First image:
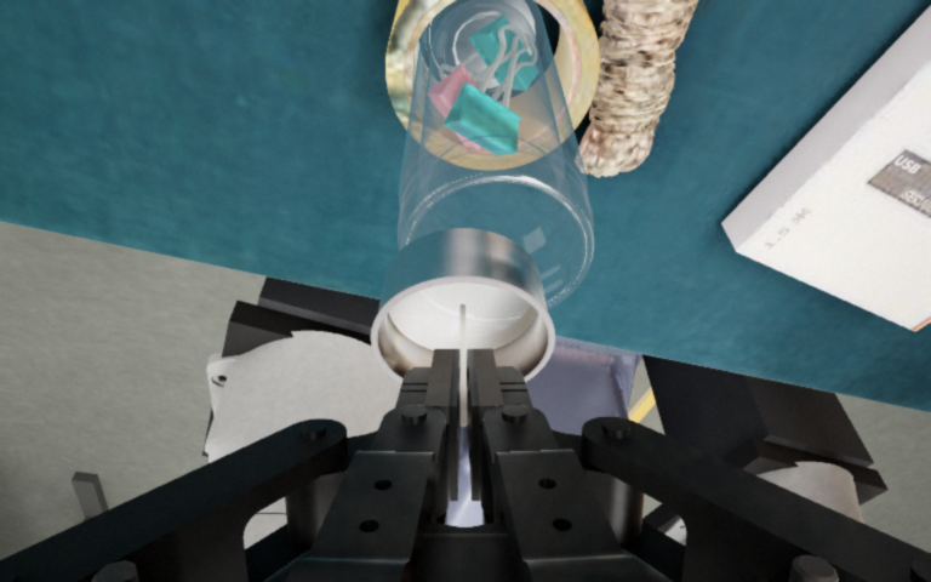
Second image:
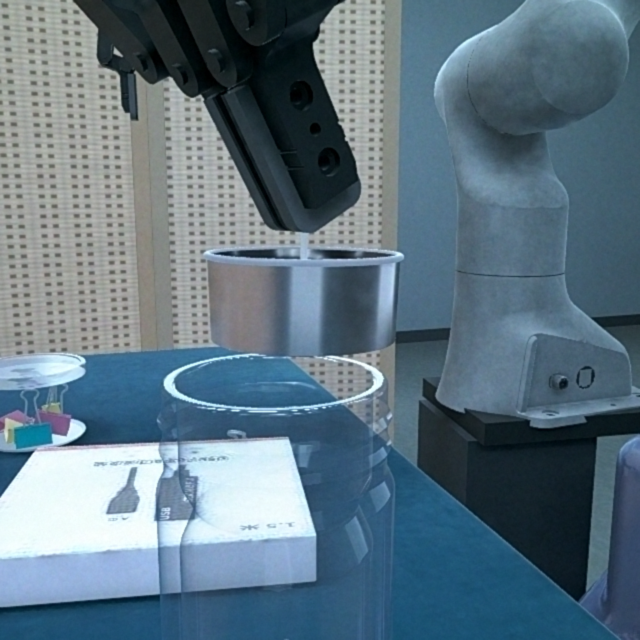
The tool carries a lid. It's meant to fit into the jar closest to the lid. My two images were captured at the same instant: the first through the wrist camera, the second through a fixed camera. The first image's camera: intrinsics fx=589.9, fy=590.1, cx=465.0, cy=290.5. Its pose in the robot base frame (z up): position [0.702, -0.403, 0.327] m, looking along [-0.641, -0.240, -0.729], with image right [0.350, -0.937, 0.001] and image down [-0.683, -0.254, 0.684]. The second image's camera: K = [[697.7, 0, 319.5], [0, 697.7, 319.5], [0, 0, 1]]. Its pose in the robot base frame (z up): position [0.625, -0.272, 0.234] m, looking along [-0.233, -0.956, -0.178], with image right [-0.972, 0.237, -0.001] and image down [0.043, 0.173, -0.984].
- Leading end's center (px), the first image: [462, 289]
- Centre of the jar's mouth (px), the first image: [496, 257]
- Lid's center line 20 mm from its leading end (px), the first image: [463, 340]
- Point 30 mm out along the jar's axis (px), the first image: [500, 326]
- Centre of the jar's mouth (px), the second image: [275, 377]
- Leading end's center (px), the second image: [303, 337]
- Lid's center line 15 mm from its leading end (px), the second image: [303, 279]
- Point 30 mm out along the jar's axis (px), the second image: [273, 267]
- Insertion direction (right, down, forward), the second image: [0.00, 0.98, 0.18]
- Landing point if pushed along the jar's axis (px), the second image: [303, 384]
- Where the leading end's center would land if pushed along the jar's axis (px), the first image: [462, 262]
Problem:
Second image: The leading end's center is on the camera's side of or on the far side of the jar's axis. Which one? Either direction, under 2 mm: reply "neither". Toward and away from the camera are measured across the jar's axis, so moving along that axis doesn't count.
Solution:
Camera's side
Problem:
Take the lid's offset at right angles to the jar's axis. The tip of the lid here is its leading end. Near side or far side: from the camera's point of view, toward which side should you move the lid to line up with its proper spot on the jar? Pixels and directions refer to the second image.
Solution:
Far side
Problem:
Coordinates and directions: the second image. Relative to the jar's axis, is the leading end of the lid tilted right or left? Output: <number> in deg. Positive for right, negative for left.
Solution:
-0.7
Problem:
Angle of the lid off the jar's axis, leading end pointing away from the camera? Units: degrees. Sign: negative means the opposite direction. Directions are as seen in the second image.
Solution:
-0.9
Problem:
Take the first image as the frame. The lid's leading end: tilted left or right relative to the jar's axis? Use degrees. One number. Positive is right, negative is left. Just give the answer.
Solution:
-0.4
